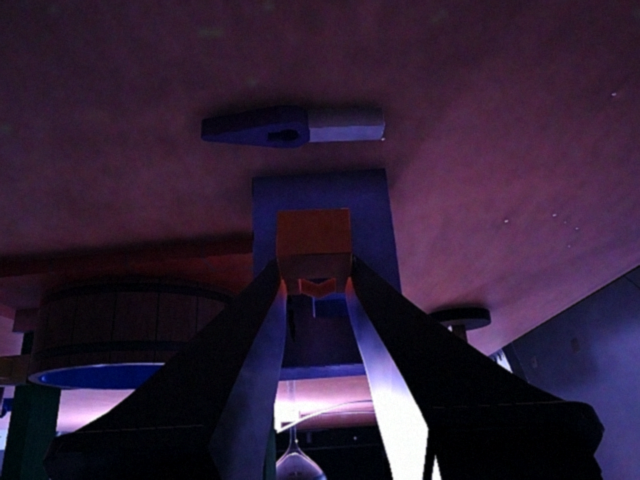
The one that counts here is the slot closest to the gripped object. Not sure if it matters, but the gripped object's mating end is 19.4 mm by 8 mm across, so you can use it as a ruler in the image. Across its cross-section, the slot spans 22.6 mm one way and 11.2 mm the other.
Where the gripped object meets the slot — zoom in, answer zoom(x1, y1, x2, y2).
zoom(270, 190, 460, 380)
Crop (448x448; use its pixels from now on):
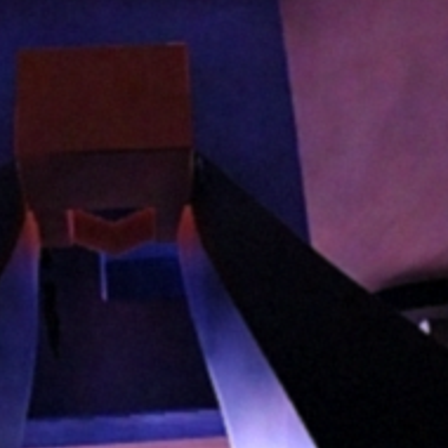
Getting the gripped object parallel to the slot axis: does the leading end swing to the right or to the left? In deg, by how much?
0 degrees
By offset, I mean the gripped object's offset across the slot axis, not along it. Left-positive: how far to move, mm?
-9 mm
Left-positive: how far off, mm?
9 mm
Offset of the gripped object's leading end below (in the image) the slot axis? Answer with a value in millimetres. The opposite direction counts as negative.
+1
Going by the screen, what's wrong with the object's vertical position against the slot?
It's low
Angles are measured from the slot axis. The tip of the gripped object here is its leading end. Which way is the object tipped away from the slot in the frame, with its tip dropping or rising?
dropping
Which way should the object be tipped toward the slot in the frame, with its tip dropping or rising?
rising
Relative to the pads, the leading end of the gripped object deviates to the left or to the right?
left
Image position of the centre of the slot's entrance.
[176, 258]
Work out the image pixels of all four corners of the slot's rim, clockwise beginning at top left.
[98, 227], [248, 217], [256, 290], [103, 301]
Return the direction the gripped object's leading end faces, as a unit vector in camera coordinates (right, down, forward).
[0.03, 0.51, 0.86]
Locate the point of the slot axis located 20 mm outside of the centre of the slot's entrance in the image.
[179, 219]
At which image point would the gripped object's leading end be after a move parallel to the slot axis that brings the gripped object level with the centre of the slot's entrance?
[117, 264]
